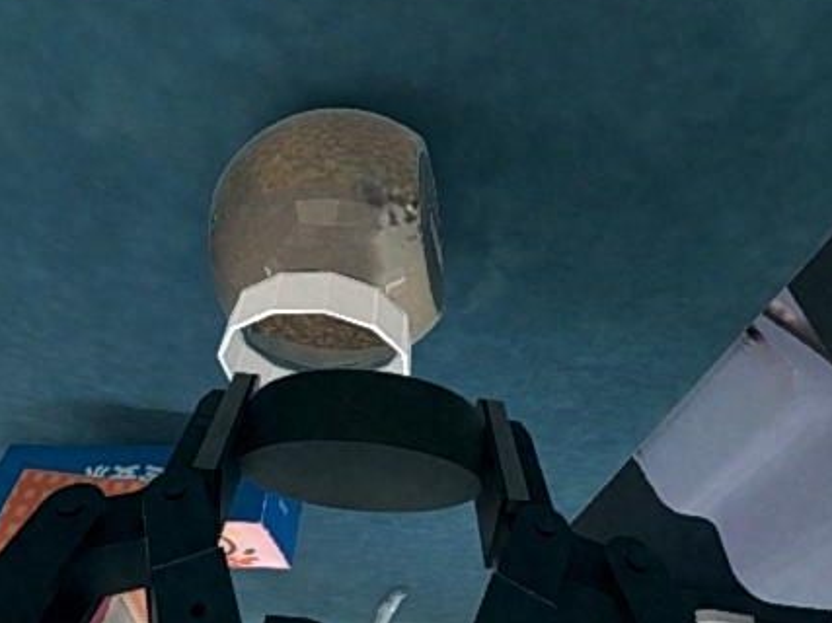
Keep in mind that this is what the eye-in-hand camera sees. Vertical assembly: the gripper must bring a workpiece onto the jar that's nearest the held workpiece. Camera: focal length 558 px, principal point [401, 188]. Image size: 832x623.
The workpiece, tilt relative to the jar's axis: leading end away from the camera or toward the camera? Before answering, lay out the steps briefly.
If it were straight, the workpiece would be seen about 62° from end-on
It's seen about 70° from end-on
Its tail end leans 70 - 62 = 8° away from the camera, so its leading end points toward the camera
Answer: toward

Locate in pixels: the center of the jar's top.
[315, 368]

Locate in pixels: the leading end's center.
[366, 417]

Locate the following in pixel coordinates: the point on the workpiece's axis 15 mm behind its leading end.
[360, 474]

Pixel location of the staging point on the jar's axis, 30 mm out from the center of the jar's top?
[296, 470]

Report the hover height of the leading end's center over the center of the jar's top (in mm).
13.9 mm

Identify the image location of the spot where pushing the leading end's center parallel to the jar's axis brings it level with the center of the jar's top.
[370, 374]

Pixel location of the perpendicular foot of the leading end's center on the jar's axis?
[307, 412]
